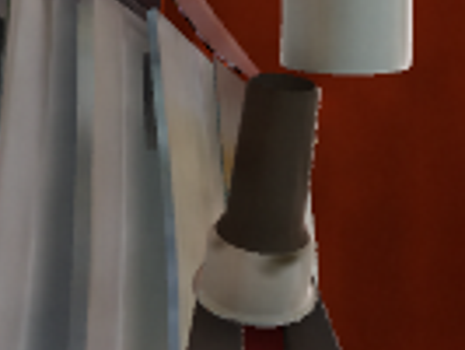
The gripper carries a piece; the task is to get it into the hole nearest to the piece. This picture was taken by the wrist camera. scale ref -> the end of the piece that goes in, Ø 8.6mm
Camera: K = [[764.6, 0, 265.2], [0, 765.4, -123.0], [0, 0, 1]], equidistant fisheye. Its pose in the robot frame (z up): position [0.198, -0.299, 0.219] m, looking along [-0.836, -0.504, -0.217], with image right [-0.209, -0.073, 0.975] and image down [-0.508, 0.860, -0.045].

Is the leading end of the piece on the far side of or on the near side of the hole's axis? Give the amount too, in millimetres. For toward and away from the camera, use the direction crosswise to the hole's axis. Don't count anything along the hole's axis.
Unclear from this view: somewhere between 8 mm to the near side and 7 mm to the far side. A closer look or another angle would help.
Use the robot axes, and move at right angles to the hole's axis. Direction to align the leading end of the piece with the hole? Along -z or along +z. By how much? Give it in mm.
6 mm +z
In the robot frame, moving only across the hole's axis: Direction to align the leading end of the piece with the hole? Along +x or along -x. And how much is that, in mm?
Can't tell exactly from this view: somewhere between 8 mm -x and 3 mm +x. A closer look or another angle would help.
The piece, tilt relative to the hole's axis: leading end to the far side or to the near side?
Near side
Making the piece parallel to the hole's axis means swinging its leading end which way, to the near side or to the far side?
Far side
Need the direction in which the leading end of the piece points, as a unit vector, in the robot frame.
[0.49, -0.86, 0.17]
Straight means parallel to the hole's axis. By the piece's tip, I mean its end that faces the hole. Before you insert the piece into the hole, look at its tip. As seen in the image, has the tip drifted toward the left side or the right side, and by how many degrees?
The right side, 7 degrees
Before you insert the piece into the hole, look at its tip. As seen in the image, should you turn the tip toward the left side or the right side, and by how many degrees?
The left side, 7 degrees
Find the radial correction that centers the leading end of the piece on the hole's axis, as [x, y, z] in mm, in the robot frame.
[-5.5, -2.1, 6.1]
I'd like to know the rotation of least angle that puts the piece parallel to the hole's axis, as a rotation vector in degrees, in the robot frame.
[8, 3, -6]
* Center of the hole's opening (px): x=345, y=65
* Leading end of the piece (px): x=284, y=81
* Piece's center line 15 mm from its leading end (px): x=266, y=204
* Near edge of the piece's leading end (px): x=281, y=92
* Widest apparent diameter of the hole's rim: 112 px
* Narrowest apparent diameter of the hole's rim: 13 px
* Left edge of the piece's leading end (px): x=246, y=76
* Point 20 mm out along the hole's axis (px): x=341, y=229
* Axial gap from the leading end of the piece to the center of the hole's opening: 1 mm
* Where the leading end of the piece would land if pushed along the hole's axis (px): x=284, y=70
